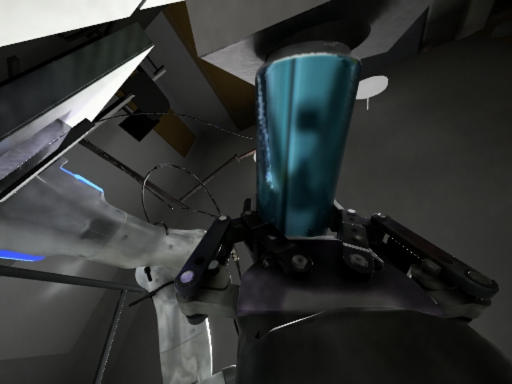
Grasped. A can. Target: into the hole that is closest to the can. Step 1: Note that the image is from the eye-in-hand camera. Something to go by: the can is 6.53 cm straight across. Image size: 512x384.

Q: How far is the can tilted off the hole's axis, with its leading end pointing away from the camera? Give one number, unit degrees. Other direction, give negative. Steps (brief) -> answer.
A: If it were straight, the can would be seen about 74° from end-on
It's seen about 74° from end-on
Its back end leans 74 - 74 = 0°
So: 0
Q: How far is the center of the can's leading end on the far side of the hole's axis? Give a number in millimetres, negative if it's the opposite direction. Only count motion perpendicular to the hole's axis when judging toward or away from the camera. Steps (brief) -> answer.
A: Leading end at (305, 59), hole at (312, 52)
Gap along the axis ≈ 7.3 mm
Pushed straight in, it lands at (305, 45)
Its miss has a component of 9.3 px nearer to the camera
Scale that way ≈ 0.63 px/mm
Offset = 9.3 / 0.63 = 14.8 mm
So: -14.8
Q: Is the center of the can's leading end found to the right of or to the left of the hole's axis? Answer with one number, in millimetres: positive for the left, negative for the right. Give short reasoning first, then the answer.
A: Leading end at (305, 59), hole at (312, 52)
Gap along the axis ≈ 7.3 mm
Pushed straight in, it lands at (305, 45)
Its miss has a component of 6.6 px to the left
Scale that way ≈ 1.67 px/mm
Offset = 6.6 / 1.67 = 4.0 mm
So: 4.0
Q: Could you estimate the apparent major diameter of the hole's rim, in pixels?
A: 112 px
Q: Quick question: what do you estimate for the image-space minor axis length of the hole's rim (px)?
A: 38 px
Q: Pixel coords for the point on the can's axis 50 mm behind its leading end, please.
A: (298, 141)
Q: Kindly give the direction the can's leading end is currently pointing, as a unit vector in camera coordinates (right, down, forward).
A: [-0.01, -0.92, -0.40]
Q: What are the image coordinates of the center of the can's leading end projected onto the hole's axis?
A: (312, 65)
